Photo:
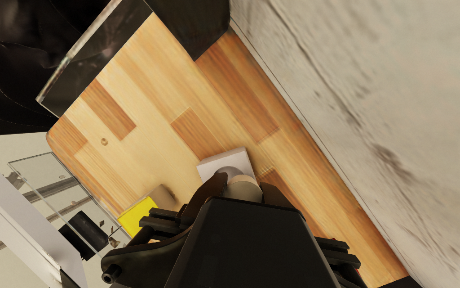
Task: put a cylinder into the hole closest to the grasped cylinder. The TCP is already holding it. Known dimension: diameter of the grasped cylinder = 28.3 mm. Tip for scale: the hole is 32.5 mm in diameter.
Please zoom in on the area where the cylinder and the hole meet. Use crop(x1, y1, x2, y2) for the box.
crop(180, 130, 290, 240)
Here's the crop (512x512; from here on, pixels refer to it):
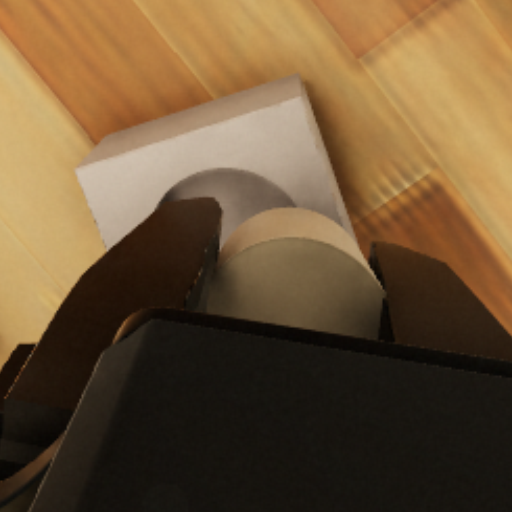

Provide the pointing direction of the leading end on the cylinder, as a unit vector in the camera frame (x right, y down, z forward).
[0.07, 0.08, 0.99]

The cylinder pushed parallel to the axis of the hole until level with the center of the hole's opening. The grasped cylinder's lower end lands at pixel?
(290, 255)

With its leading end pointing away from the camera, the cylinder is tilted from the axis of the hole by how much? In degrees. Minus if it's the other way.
+15.1

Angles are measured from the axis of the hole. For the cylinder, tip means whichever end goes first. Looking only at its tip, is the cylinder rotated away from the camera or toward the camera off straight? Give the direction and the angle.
Away from the camera, 15.1°

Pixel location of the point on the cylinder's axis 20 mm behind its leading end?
(292, 320)

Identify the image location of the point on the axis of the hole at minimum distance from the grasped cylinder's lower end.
(221, 275)

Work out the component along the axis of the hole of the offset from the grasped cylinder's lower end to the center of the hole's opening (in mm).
12 mm

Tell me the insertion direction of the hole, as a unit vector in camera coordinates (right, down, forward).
[0.09, -0.18, 0.98]

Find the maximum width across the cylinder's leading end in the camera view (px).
161 px

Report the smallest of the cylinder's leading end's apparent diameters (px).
155 px

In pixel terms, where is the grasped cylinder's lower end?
(290, 286)

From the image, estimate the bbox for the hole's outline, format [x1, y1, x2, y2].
[148, 168, 308, 319]

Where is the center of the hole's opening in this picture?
(227, 245)

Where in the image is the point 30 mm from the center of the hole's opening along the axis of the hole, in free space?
(209, 333)
